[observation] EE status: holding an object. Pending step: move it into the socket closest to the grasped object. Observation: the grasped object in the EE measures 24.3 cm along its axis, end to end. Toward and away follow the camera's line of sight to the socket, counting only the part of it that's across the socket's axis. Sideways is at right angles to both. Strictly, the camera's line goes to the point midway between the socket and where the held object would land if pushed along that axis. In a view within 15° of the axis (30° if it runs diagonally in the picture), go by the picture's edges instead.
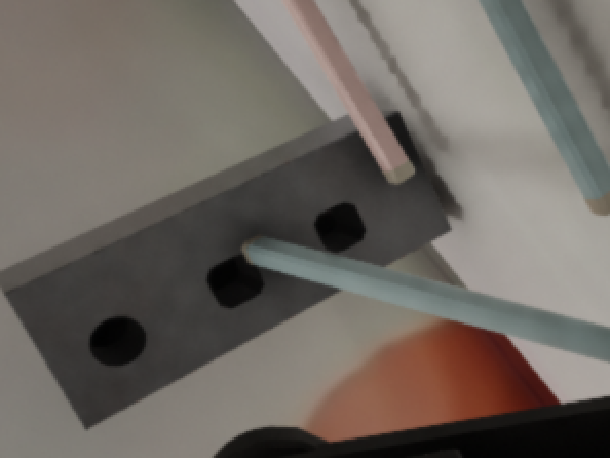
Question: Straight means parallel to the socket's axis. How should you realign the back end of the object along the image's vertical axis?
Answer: Tilt it down
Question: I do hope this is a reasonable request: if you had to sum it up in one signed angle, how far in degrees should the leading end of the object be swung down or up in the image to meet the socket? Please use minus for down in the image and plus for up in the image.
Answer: +3.0°
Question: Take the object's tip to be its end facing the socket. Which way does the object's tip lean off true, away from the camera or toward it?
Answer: Toward
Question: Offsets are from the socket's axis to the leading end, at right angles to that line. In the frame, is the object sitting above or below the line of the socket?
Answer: Above
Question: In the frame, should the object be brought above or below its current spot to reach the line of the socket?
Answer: Below
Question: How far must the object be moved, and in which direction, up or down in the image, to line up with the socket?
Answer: 9.7 mm down
